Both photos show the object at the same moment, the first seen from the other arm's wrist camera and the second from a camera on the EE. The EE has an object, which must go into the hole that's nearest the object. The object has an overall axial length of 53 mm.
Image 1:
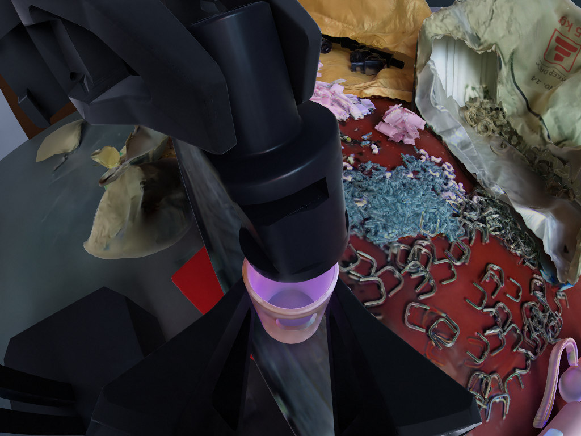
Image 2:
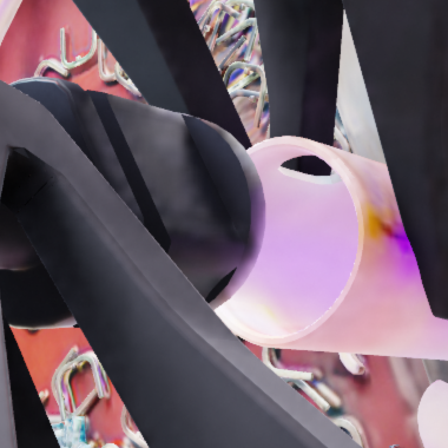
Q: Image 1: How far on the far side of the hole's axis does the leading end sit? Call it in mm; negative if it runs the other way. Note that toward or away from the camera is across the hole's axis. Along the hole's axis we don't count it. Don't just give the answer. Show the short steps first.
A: Image 1: leading end at [296, 236], hole at [290, 266]
Image 2: leading end at [176, 217], hole at [272, 239]
Let g be the gap along the axis, d the offset away from image 1's camera, and s the offset to the right in image 1
s ≈ 1.5 mm
In image 1 it looks 7.8 mm out along the axis: 0.43 g + 0.9 d - 0.02 s = 7.8
In image 2 it looks 13.1 mm out along the axis: 0.62 g - 0.06 d + 0.78 s = 13.1
Solving: g = 19.2 mm, d = -0.5 mm
So: -0.5

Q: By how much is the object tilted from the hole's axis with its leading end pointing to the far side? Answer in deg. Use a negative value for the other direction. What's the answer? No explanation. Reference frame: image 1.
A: -4

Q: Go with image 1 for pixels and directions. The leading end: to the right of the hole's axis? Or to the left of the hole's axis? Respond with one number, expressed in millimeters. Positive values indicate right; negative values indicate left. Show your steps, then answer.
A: Leading end at [296, 236], hole at [290, 266]
Gap along the axis ≈ 19.1 mm
Pushed straight in, it lands at [295, 268]
Its miss has a component of 4.8 px right
Scale that way ≈ 3.14 px/mm
Offset = 4.8 / 3.14 = 1.5 mm
So: 1.5

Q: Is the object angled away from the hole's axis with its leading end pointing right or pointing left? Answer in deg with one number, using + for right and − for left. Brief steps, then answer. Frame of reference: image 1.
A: Leading end at [296, 236]
50 mm back along its center line: [224, 30]
If it were straight, that would be at [300, 22]
The difference has a component of 79.2 px left
At about 7.37 px/mm, that's 79.2 / 7.37 = 10.7 mm
Its rear end leans asin(10.7 / 50) = 12° that way, so its leading end points right
So: 12
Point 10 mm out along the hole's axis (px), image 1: [290, 251]
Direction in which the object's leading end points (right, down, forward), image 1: [0.22, 0.63, 0.75]
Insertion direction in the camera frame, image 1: [0.00, 0.59, 0.81]
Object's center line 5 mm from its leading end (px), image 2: [156, 215]
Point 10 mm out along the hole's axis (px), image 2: [228, 231]
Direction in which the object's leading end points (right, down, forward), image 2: [0.60, 0.07, 0.79]
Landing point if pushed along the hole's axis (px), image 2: [264, 235]

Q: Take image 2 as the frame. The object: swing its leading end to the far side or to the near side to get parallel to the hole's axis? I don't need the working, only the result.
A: Near side
